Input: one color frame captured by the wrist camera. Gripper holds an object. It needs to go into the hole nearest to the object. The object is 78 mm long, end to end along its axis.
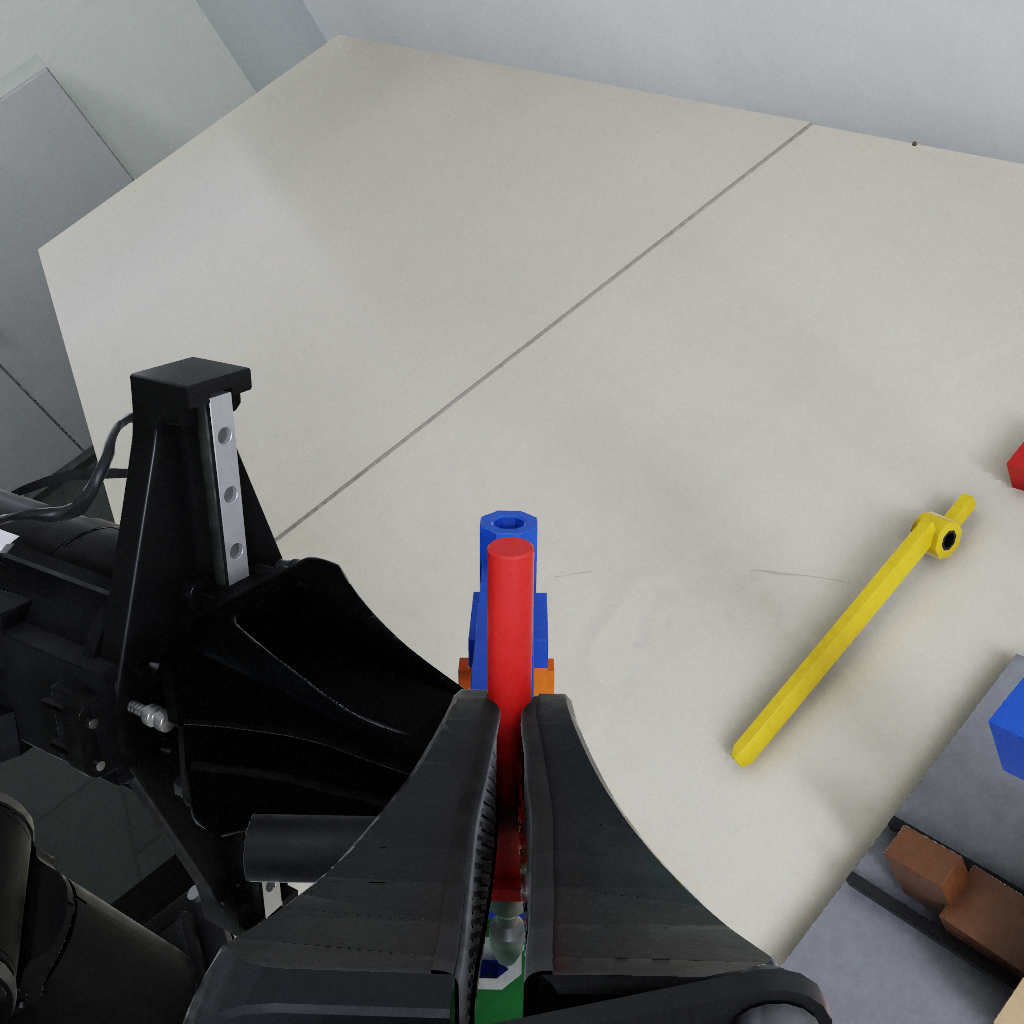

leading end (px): (506, 959)
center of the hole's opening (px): (489, 962)
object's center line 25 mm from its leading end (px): (507, 845)
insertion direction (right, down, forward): [-0.02, 0.90, 0.43]
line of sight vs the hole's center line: 42 deg
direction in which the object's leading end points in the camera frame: [-0.01, 0.90, 0.43]
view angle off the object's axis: 41 deg
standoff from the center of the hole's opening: 3 mm
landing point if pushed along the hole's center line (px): (506, 971)

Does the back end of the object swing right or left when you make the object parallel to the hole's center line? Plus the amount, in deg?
0 deg

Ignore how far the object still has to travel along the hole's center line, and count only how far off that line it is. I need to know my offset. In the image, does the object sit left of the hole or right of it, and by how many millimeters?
Right of it, 3 mm

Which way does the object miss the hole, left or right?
right

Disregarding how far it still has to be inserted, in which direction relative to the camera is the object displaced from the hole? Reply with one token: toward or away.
toward

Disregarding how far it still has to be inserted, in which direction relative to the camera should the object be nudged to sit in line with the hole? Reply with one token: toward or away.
away

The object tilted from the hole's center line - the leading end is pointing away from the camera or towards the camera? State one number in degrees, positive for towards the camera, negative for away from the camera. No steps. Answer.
0
